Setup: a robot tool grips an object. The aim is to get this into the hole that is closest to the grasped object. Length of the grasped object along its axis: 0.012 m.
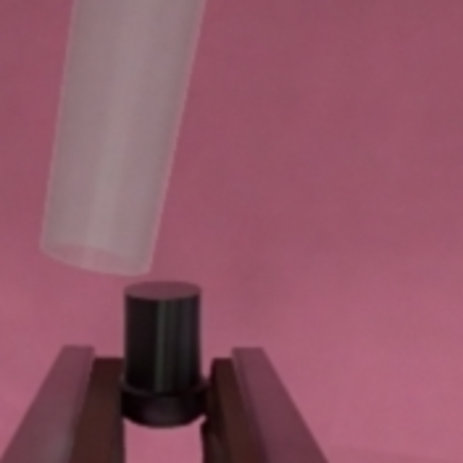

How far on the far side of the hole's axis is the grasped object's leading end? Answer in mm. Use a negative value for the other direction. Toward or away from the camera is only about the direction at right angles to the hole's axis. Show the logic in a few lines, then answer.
Leading end at [162, 289], hole at [94, 258]
Gap along the axis ≈ 1.5 mm
Pushed straight in, it lands at [165, 272]
Its miss has a component of 1.1 px further from the camera
Scale that way ≈ 2.45 px/mm
Offset = 1.1 / 2.45 = 0.4 mm
So: +0.4
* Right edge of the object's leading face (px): [202, 289]
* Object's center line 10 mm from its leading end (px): [163, 396]
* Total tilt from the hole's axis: 13°
